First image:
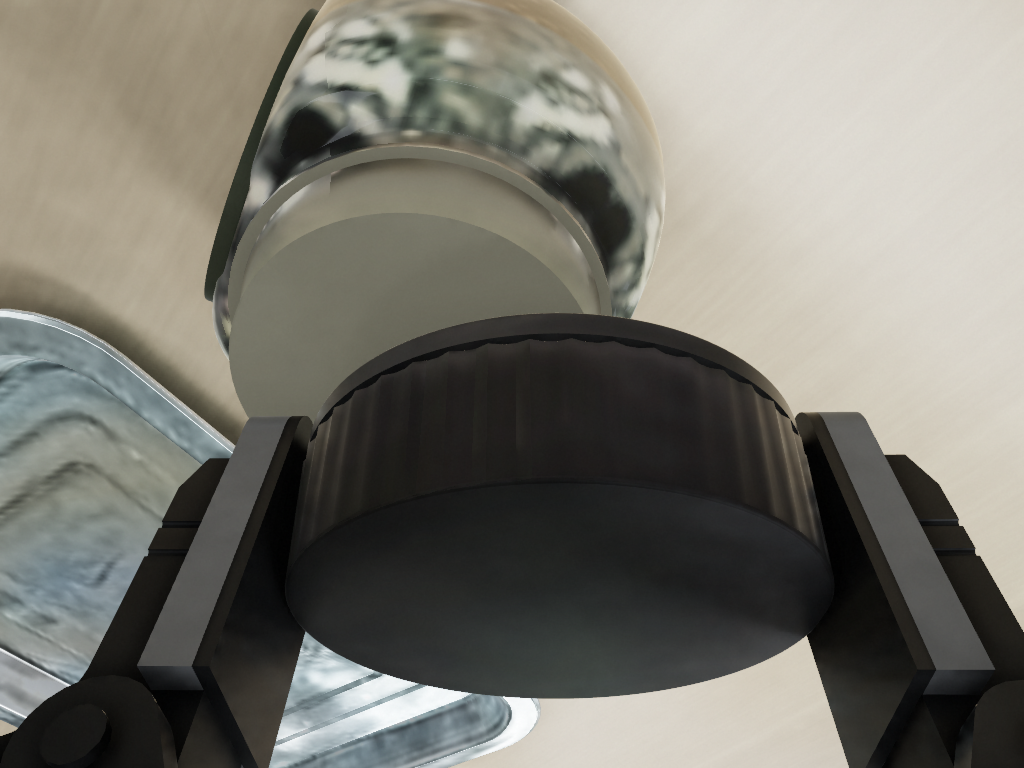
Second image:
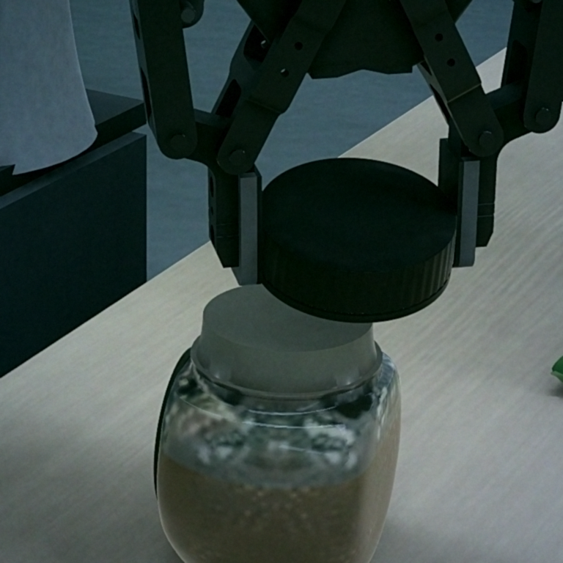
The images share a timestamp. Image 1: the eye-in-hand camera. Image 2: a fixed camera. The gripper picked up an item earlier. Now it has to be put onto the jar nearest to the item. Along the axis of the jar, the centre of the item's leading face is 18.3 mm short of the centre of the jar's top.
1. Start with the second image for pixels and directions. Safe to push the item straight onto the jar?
No. Swing the item's back end 13.7° to the far side, pivoting on its leading end. Shift the item 19.6 mm left and 2.3 mm to the near side. Then guide it straight on.
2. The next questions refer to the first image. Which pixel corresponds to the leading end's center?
(551, 476)
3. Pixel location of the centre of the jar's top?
(415, 381)
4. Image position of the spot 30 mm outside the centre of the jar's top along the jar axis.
(391, 534)
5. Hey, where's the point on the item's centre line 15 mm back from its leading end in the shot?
(553, 582)
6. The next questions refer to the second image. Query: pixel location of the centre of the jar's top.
(288, 315)
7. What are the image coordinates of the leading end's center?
(351, 262)
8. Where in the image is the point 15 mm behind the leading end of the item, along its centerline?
(355, 223)
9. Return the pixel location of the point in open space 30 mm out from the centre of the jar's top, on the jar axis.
(290, 228)
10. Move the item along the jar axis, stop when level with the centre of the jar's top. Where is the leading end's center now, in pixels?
(349, 314)
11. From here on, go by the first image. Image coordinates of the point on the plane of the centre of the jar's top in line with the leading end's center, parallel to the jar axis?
(545, 391)
